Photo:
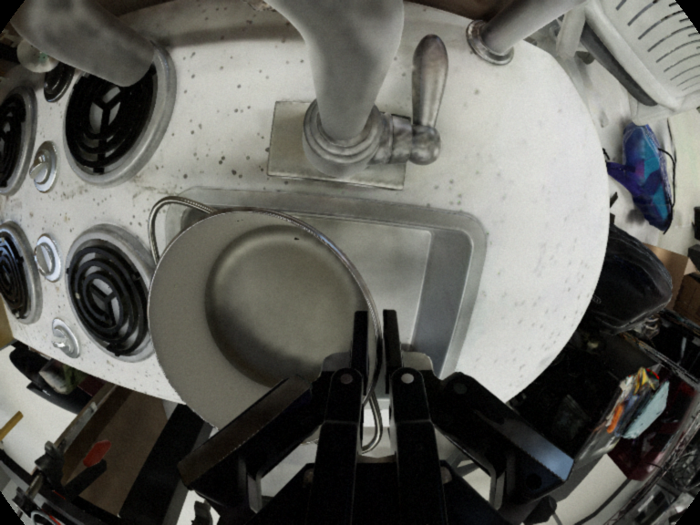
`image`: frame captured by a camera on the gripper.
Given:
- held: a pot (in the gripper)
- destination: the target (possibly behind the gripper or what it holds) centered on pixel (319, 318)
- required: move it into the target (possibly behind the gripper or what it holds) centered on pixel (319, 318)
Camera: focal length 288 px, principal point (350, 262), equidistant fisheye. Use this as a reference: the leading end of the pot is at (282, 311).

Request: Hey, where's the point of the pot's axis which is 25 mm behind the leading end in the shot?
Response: (270, 322)
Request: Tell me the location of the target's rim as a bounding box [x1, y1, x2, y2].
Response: [180, 203, 475, 397]
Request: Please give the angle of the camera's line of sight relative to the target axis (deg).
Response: 26
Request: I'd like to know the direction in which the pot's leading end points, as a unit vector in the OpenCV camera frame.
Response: [0.08, -0.10, 0.99]
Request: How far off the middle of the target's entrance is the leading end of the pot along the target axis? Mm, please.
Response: 24 mm
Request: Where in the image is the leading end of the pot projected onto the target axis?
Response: (318, 333)
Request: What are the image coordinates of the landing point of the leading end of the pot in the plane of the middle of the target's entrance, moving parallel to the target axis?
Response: (287, 298)
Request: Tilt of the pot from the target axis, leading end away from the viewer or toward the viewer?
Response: away
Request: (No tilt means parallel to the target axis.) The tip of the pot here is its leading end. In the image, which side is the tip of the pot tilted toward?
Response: Right
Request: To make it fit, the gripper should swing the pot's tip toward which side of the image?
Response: Left
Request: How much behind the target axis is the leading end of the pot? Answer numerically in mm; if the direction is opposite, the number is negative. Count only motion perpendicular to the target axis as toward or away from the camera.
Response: -11
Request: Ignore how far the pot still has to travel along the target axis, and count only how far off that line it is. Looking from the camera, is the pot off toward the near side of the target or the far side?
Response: Near side
